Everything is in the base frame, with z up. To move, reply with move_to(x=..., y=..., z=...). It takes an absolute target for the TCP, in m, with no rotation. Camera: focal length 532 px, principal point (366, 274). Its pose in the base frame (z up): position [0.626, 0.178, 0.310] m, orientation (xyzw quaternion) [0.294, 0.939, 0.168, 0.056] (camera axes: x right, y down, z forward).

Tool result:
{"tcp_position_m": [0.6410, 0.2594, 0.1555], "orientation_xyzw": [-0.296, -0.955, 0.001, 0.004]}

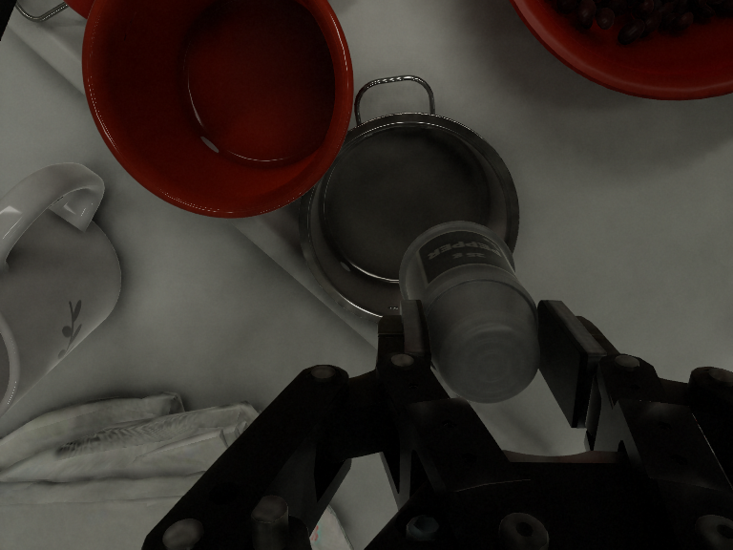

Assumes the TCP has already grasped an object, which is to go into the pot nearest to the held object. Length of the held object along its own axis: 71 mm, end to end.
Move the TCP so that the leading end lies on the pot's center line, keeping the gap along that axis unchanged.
move_to(x=0.6484, y=0.2391, z=0.1555)

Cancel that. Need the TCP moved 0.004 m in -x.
move_to(x=0.6370, y=0.2594, z=0.1555)
